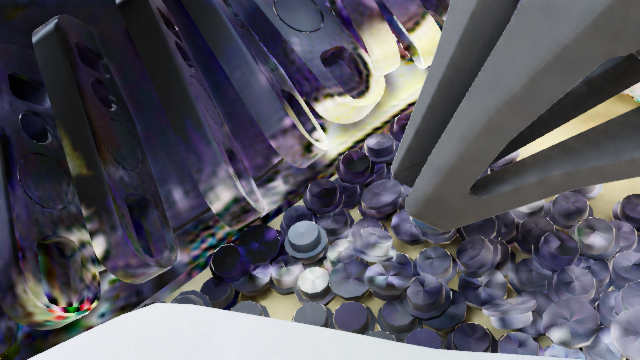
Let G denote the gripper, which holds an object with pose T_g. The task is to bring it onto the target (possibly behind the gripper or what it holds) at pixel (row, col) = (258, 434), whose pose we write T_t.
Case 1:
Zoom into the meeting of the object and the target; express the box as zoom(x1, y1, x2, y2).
zoom(360, 170, 500, 310)
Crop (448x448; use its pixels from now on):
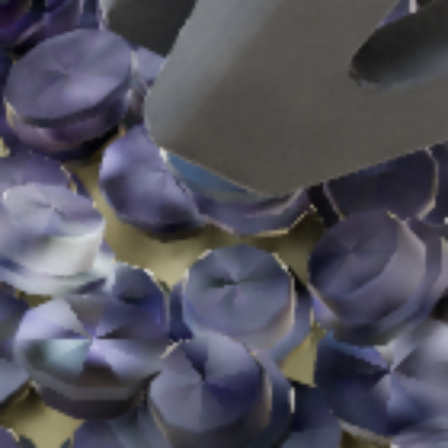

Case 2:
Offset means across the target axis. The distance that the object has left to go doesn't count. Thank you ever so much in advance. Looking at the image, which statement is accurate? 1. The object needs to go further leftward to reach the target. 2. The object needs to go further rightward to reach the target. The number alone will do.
1

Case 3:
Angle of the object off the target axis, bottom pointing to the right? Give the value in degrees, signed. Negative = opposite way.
-2.5
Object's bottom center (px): [241, 141]
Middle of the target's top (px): [236, 283]
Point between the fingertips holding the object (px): [175, 103]
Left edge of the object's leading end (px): [159, 145]
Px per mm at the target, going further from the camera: 9.2

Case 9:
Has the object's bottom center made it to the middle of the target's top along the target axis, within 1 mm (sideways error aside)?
No
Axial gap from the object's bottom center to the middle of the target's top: 18.4 mm
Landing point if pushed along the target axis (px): [253, 278]
